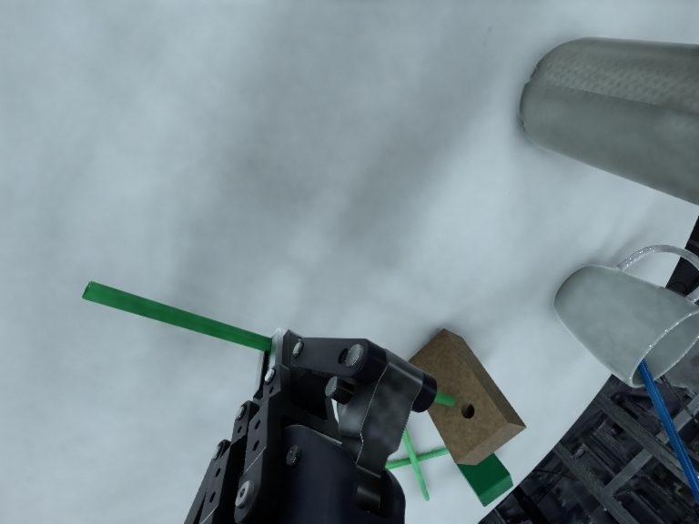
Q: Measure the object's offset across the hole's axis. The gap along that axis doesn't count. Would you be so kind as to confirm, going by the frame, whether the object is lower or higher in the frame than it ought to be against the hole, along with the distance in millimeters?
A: Higher, 4 mm

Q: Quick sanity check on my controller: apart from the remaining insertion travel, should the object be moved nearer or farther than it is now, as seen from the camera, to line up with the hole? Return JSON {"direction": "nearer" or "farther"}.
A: {"direction": "nearer"}

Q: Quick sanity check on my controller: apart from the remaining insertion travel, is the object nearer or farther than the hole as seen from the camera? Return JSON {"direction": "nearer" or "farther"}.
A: {"direction": "farther"}

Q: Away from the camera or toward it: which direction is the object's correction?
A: Toward the camera.
